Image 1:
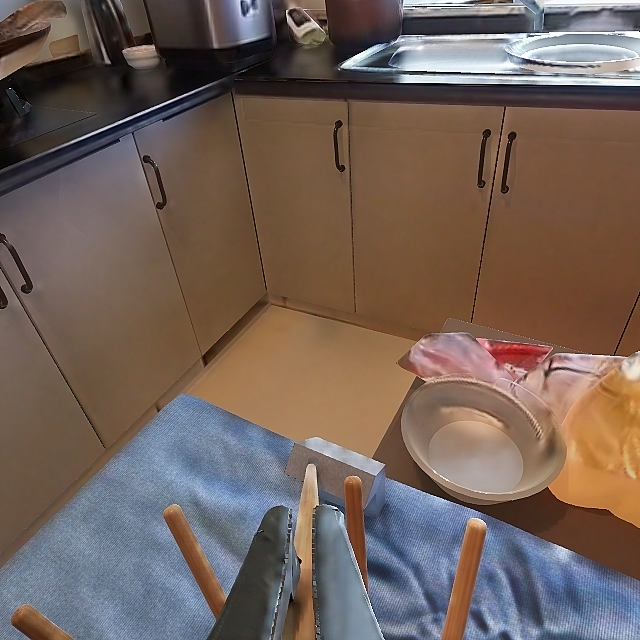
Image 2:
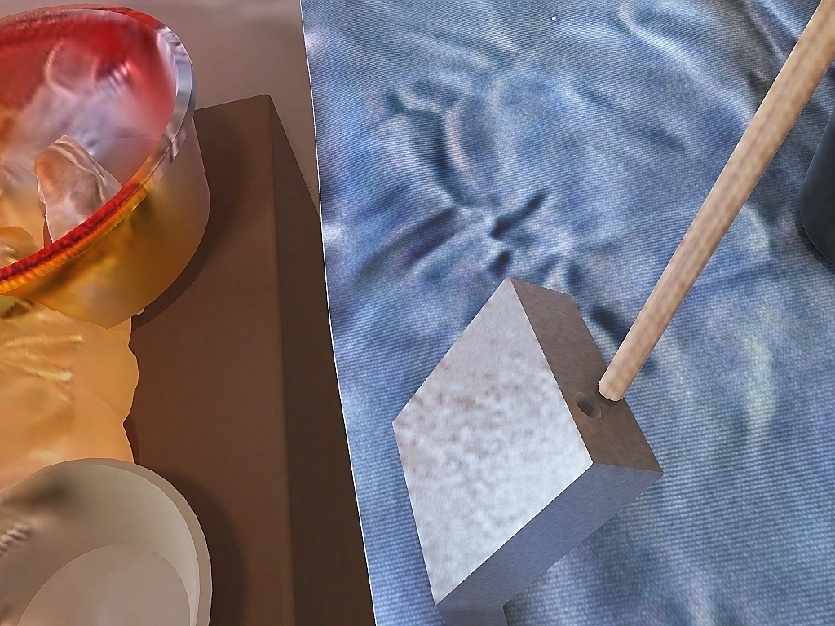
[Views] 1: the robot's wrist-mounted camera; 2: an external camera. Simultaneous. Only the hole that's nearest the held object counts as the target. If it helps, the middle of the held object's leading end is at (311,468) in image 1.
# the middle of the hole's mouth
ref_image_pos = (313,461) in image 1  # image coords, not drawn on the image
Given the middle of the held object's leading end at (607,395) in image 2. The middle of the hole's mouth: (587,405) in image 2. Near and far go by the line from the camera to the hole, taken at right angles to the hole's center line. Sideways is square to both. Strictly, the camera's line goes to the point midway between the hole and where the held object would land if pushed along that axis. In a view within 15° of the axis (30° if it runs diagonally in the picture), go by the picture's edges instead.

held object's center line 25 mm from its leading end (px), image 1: (311,473)
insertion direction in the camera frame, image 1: [0.22, 0.18, 0.96]
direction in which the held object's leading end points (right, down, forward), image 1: [-0.01, 0.18, 0.98]
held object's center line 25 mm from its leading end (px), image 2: (667,296)
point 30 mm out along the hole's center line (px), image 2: (686,308)
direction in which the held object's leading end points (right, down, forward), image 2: [-0.35, 0.83, 0.43]
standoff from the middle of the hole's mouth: 3.2 mm
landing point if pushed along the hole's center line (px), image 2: (598,404)
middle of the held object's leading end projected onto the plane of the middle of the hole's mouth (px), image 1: (312,467)
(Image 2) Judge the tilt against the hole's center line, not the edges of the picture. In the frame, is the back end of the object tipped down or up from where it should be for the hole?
up
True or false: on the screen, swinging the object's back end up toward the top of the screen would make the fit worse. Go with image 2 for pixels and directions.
True
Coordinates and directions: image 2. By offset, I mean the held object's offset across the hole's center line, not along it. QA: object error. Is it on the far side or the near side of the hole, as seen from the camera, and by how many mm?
Far side, 3.3 mm
